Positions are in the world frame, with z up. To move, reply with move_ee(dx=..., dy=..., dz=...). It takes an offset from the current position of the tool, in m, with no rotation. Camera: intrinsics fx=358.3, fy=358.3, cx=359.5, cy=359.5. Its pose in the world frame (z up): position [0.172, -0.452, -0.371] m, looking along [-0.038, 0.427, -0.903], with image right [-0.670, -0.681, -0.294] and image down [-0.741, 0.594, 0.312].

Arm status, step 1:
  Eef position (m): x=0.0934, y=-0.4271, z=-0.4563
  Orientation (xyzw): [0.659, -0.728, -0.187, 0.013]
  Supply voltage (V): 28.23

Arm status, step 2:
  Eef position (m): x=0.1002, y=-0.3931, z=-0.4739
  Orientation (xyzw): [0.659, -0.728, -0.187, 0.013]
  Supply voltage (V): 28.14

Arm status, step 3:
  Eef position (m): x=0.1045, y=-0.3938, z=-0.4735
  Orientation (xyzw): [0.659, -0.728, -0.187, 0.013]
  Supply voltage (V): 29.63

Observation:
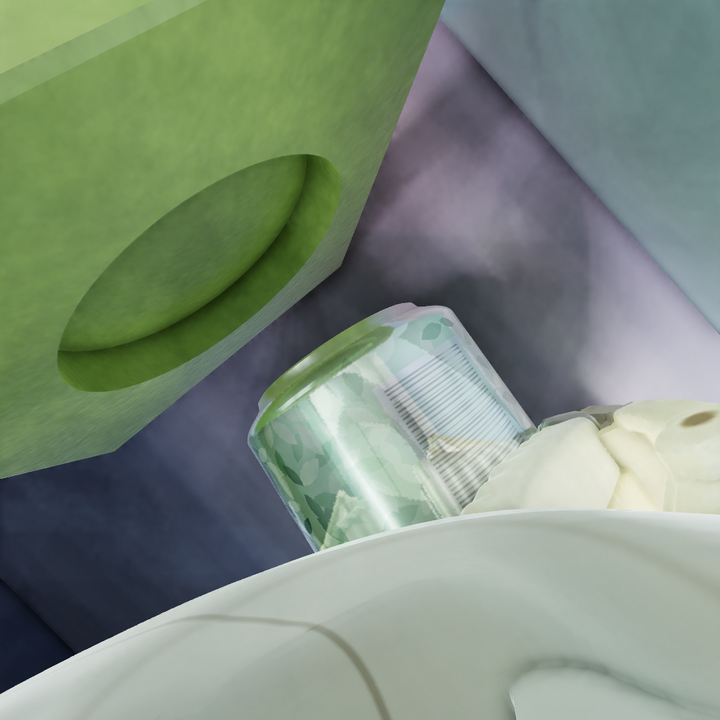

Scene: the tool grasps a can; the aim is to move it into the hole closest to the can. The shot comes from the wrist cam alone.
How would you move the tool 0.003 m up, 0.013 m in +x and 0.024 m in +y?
move_ee(dx=0.0130, dy=0.0240, dz=0.0030)
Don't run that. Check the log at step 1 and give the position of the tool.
x=0.0934, y=-0.4271, z=-0.4563
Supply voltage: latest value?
29.63 V
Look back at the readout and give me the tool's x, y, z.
x=0.1045, y=-0.3938, z=-0.4735
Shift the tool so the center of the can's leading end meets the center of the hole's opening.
move_ee(dx=0.0268, dy=-0.0036, dz=0.0237)
